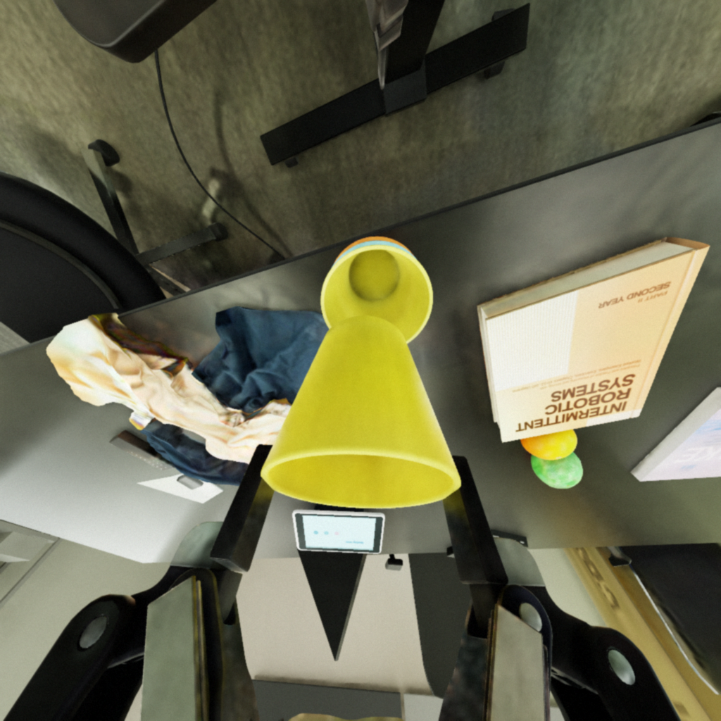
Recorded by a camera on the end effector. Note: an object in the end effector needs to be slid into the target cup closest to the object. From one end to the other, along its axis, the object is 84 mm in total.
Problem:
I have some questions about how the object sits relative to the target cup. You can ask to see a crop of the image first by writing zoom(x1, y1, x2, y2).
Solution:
zoom(210, 150, 600, 540)
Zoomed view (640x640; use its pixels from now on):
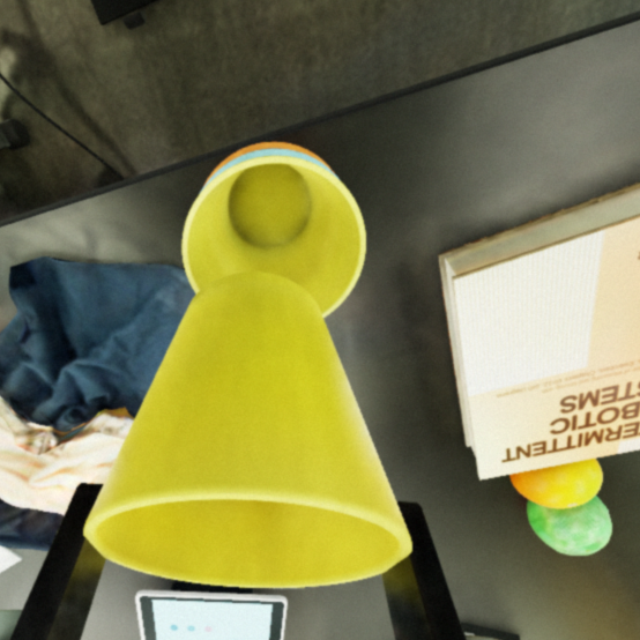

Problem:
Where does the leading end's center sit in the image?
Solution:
(253, 326)

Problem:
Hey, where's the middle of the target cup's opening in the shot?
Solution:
(272, 258)

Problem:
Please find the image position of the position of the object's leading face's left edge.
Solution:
(187, 326)

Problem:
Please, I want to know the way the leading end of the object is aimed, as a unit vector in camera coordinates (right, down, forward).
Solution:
[0.04, -0.72, 0.69]

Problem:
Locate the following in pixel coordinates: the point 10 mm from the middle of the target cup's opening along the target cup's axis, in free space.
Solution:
(273, 267)

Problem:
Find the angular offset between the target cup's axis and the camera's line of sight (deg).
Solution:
23

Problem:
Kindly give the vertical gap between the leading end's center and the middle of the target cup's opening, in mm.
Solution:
22.9

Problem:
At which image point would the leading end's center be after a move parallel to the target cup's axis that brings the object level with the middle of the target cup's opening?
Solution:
(254, 299)

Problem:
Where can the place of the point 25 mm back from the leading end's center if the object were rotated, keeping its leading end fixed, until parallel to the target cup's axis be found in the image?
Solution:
(252, 364)

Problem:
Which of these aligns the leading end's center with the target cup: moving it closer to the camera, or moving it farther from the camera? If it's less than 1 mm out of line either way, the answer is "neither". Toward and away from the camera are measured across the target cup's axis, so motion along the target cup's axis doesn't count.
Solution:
Closer

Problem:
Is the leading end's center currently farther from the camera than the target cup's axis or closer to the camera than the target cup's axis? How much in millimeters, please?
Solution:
19.9 mm farther

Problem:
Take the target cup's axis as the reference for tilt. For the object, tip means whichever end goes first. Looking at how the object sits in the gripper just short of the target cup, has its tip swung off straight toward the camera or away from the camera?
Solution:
Its tip has swung 10° toward the camera.

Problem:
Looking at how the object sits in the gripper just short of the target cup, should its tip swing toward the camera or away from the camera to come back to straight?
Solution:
Its tip should swing 10° away from the camera.
